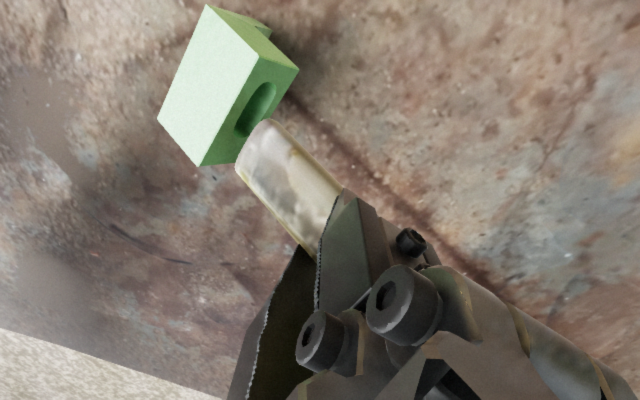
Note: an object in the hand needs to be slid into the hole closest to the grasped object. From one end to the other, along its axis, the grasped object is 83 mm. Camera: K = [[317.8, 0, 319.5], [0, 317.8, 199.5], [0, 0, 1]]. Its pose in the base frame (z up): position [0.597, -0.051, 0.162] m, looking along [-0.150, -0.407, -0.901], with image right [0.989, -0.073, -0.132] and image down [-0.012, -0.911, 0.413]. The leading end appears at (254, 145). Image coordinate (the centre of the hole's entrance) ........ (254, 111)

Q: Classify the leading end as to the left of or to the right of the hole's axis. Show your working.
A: Leading end at (254, 145), hole at (254, 111)
Gap along the axis ≈ 11.9 mm
Pushed straight in, it lands at (233, 123)
Its miss has a component of 23.4 px to the left
Scale that way ≈ 2.7 px/mm
Offset = 23.4 / 2.7 = 8.7 mm
So: Left

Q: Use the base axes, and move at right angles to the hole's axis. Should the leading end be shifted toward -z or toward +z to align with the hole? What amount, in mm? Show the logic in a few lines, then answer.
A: Move to the right ≈ 8.7 mm, along [0.73, 0.57, -0.37]
Move further from the camera ≈ 3.7 mm, along [0.01, -0.56, -0.83]
z: 8.7 × -0.37 + 3.7 × -0.83 = -6.3 mm
So: -z, 6.3 mm

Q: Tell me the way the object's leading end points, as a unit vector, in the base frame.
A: [-0.69, 0.52, -0.51]

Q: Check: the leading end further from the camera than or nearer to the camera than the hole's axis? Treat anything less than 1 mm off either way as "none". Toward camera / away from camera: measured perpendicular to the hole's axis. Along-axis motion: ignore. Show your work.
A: Leading end at (254, 145), hole at (254, 111)
Gap along the axis ≈ 11.9 mm
Pushed straight in, it lands at (233, 123)
Its miss has a component of 5.6 px nearer to the camera
Scale that way ≈ 1.53 px/mm
Offset = 5.6 / 1.53 = 3.7 mm
So: Nearer

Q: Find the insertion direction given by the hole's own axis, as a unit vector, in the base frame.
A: [-0.68, 0.60, -0.41]

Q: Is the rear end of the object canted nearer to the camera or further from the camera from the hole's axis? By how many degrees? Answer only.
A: Nearer, 7 degrees

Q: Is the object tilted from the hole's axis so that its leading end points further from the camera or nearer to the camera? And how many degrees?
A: Further, 7 degrees

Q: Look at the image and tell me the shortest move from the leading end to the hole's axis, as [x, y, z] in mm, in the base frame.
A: [6.3, 2.9, -6.3]

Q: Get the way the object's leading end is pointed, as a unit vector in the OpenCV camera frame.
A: [-0.65, -0.67, 0.35]

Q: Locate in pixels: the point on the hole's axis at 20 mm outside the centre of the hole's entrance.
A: (288, 147)

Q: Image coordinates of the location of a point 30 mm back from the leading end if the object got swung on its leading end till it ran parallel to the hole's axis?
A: (309, 205)

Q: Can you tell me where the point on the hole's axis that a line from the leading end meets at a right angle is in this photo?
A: (274, 132)

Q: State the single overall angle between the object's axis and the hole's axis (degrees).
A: 7 degrees
